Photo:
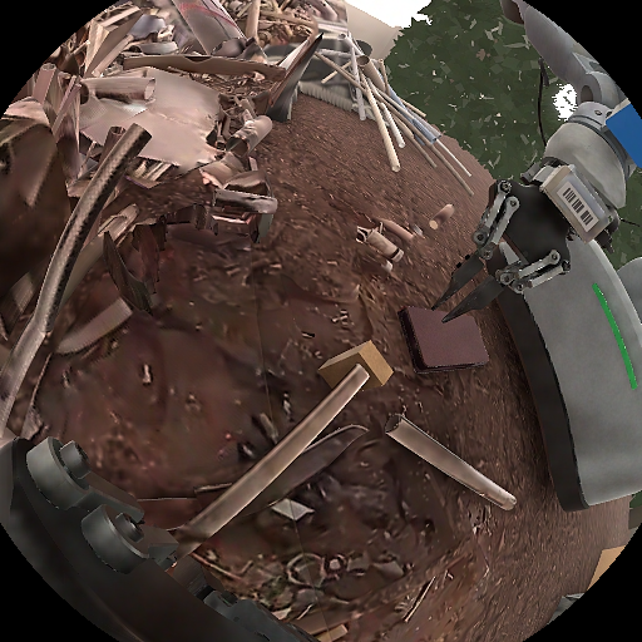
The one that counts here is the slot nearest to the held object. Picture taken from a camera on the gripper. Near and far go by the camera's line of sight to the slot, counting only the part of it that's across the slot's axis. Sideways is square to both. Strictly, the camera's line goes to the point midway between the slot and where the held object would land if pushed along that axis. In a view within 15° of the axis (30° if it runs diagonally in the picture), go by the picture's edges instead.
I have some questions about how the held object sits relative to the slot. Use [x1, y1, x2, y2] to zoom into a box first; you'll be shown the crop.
[290, 310, 420, 440]
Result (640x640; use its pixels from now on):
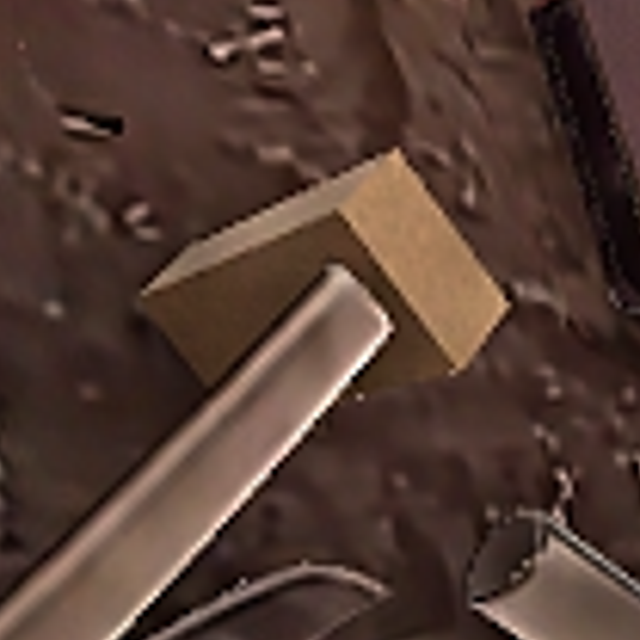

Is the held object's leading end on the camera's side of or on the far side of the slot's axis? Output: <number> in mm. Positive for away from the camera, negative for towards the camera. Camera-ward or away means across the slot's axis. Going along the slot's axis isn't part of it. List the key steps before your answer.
Leading end at [361, 296], slot at [356, 290]
Gap along the axis ≈ 0.8 mm
Pushed straight in, it lands at [363, 293]
Its miss has a component of 3.1 px towards the camera
Scale that way ≈ 4.12 px/mm
Offset = 3.1 / 4.12 = 0.8 mm
So: -0.8

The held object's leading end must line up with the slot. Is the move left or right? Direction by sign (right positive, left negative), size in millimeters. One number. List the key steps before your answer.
Leading end at [361, 296], slot at [356, 290]
Gap along the axis ≈ 0.8 mm
Pushed straight in, it lands at [363, 293]
Its miss has a component of 7.0 px right
Scale that way ≈ 6.64 px/mm
Offset = 7.0 / 6.64 = 1.1 mm
So: -1.1

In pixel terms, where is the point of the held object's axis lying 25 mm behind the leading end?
[265, 402]

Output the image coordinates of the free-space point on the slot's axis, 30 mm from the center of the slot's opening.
[240, 420]

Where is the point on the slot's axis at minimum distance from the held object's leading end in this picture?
[353, 294]

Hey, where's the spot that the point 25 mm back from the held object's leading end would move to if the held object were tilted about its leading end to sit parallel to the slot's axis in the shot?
[265, 404]
